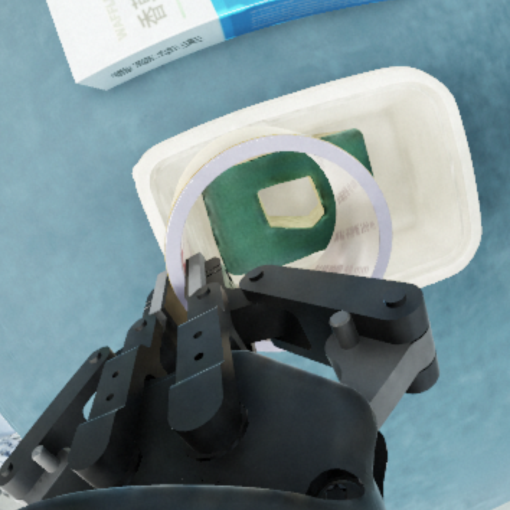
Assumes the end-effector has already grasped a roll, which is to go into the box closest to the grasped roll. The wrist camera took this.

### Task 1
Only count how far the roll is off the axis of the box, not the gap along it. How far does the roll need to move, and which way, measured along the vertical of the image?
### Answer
2 mm toward the top
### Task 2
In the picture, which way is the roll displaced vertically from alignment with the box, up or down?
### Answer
Down
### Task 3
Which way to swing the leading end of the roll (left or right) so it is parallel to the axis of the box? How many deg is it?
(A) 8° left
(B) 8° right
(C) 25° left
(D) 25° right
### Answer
B
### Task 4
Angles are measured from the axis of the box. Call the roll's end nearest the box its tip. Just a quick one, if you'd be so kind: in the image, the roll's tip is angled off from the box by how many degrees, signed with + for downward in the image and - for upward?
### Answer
-4°
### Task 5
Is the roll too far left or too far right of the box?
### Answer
left
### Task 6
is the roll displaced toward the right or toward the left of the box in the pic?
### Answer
toward the left
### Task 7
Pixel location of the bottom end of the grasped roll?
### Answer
(261, 216)
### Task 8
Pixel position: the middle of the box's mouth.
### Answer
(324, 210)
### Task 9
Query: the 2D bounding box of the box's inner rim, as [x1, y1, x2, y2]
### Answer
[140, 73, 474, 341]
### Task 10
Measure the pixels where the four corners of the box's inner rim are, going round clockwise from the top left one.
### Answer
(140, 167), (435, 73), (474, 259), (215, 341)
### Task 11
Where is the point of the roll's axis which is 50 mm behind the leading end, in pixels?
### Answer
(281, 251)
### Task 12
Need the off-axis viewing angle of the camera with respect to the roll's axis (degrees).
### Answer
18°
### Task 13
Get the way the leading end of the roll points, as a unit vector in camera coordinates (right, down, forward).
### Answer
[-0.07, -0.47, 0.88]
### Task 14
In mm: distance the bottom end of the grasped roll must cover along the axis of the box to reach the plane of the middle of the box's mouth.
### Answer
Hard to tell from nearly end-on: probably 3 to 25 mm. A side view would settle it.
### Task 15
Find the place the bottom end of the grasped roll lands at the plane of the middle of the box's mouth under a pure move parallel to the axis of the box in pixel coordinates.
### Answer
(260, 211)
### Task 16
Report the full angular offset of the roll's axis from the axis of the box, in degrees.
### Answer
9°
